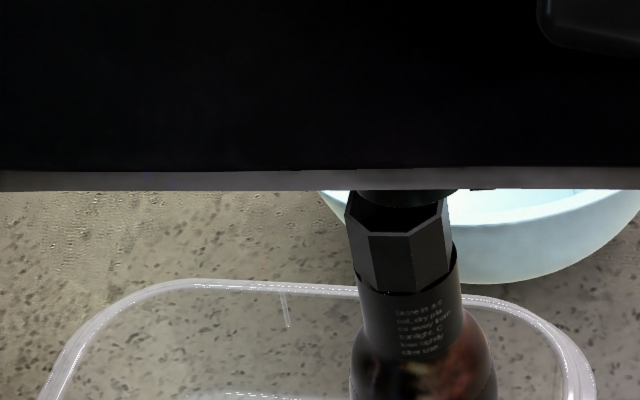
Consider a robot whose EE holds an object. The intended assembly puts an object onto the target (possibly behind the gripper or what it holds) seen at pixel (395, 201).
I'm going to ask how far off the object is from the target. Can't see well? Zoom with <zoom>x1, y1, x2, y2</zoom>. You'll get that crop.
<zoom>330, 50, 550, 270</zoom>
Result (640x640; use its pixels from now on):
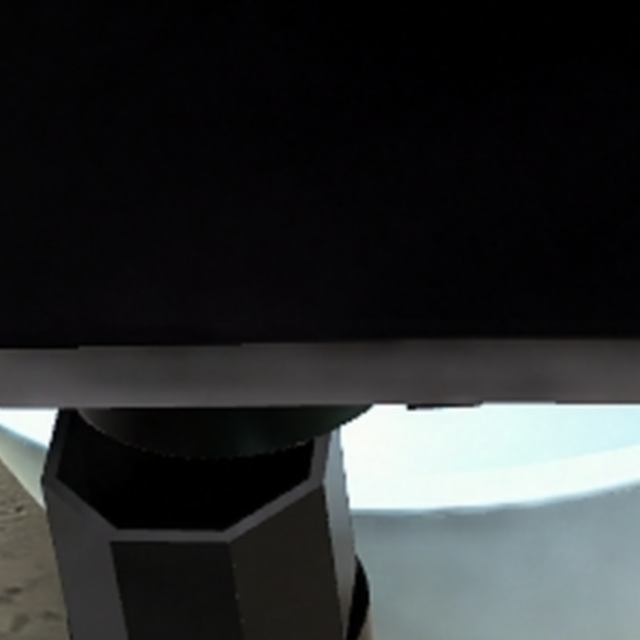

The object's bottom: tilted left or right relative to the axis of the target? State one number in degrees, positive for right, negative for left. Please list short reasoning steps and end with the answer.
Bottom at [239, 353]
10 mm back along its center line: [228, 266]
If it were straight, that would be at [227, 273]
The difference has a component of 1.7 px right
At about 10.72 px/mm, that's 1.7 / 10.72 = 0.2 mm
Its top leans asin(0.2 / 10) = 1° that way, so its bottom points left
So: -1

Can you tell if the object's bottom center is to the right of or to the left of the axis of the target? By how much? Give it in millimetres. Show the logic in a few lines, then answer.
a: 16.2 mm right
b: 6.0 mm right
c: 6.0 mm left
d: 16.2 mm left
Bottom at [239, 353], target at [189, 441]
Gap along the axis ≈ 3.4 mm
Pushed straight on, it lands at [243, 380]
Its miss has a component of 63.1 px right
Scale that way ≈ 10.52 px/mm
Offset = 63.1 / 10.52 = 6.0 mm
So: b

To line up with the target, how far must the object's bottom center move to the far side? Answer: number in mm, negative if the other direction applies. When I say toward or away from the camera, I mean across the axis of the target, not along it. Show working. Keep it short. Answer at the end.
Bottom at [239, 353], target at [189, 441]
Gap along the axis ≈ 3.4 mm
Pushed straight on, it lands at [243, 380]
Its miss has a component of 52.2 px to the far side
Scale that way ≈ 6.97 px/mm
Offset = 52.2 / 6.97 = 7.5 mm
So: -7.5

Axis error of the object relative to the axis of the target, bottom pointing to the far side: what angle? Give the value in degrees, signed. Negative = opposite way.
-6

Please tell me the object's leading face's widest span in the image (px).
356 px

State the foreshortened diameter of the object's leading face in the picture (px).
204 px

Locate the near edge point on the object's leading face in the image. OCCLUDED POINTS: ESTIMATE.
[257, 459]

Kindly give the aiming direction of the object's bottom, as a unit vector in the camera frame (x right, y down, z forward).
[0.15, 0.80, 0.58]

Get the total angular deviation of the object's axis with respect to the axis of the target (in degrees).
6°
